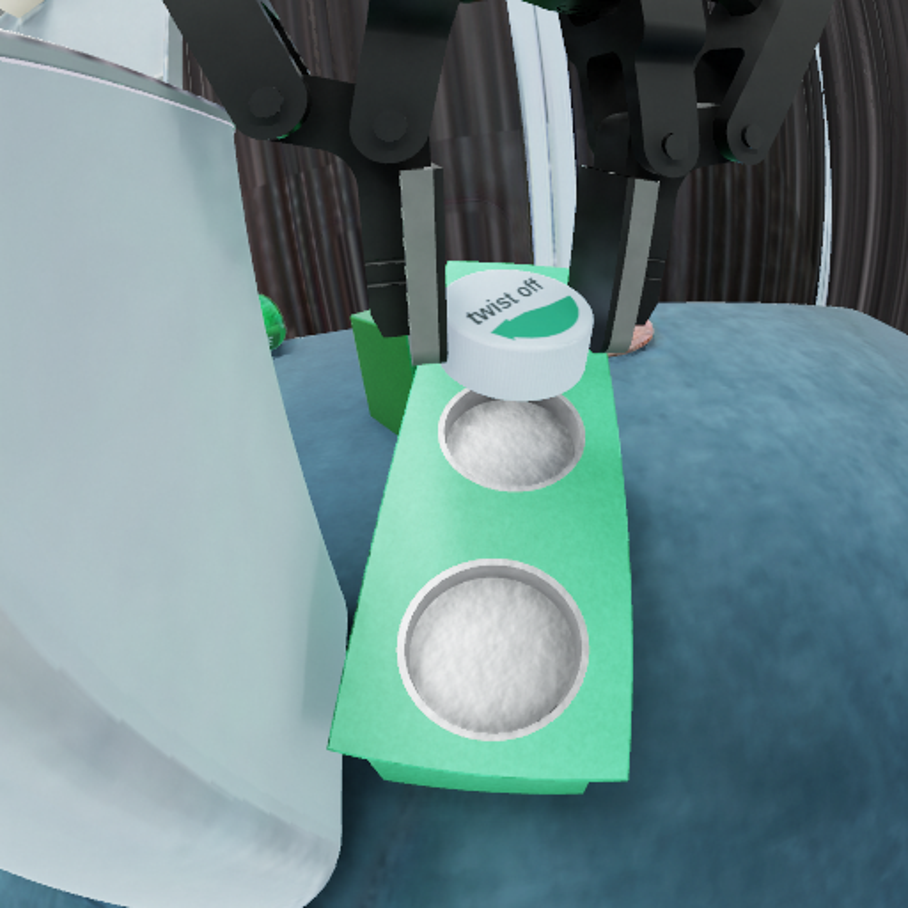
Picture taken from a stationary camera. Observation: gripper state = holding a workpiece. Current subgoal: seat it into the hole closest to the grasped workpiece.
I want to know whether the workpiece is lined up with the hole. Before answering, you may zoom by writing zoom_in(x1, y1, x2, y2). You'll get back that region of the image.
zoom_in(360, 250, 640, 530)
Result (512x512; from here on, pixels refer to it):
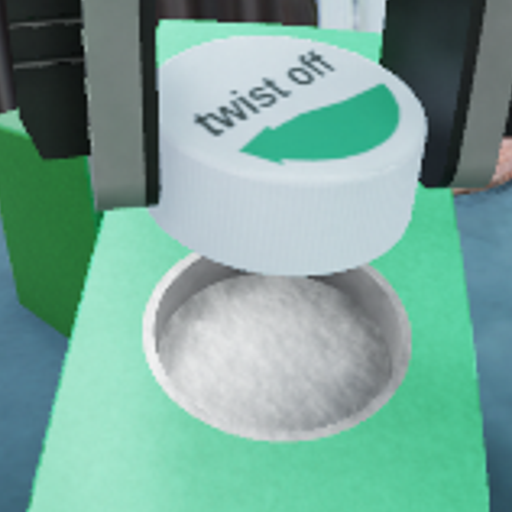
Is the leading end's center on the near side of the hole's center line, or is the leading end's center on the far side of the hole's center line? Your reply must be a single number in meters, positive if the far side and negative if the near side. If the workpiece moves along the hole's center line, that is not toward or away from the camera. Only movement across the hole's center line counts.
0.003
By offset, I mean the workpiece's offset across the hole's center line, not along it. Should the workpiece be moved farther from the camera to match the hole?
No
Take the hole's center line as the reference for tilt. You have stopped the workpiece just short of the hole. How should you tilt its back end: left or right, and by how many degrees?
Left, 3°
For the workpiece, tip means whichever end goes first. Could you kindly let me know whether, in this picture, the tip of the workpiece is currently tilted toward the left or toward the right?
The tip is tilted toward the left.
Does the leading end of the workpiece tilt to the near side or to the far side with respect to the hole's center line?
Near side
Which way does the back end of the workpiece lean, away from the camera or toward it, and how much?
Away from the camera, 4 degrees.
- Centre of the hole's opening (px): x=278, y=326
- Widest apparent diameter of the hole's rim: 249 px
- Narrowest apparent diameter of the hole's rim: 191 px
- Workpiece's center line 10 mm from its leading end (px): x=285, y=113
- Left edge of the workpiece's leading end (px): x=141, y=170
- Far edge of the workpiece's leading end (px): x=281, y=113
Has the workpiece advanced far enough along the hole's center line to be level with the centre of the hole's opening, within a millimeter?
No
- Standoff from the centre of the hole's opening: 0.023 m
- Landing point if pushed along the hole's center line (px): x=268, y=307
